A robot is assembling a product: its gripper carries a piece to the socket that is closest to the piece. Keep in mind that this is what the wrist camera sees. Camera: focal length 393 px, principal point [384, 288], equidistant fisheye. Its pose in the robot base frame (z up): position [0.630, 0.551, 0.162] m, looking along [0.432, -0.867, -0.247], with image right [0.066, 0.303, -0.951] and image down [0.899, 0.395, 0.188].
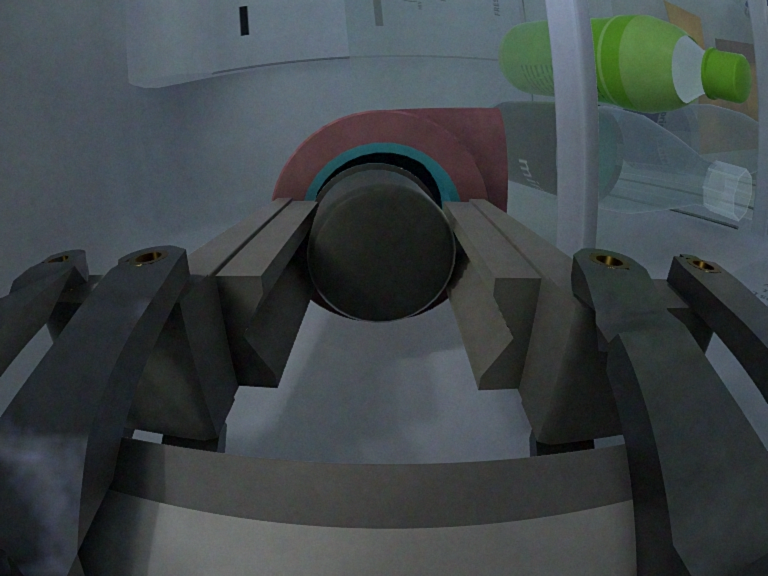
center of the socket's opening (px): [382, 224]
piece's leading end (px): [374, 228]
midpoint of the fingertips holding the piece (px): [380, 236]
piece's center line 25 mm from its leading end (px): [382, 259]
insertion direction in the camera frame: [-0.08, -0.43, 0.90]
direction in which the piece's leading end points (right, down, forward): [-0.09, -0.42, 0.90]
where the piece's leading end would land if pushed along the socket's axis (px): [374, 227]
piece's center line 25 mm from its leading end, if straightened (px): [381, 259]

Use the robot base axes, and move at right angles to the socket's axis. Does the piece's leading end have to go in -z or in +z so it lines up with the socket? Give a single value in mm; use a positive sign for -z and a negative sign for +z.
2.3

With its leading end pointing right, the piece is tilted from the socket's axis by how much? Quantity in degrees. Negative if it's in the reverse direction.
-1

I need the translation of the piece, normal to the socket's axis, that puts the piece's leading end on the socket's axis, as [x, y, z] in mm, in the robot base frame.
[-0.6, 0.5, -2.3]

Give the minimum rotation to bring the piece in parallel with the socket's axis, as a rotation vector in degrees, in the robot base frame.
[1, 0, 0]
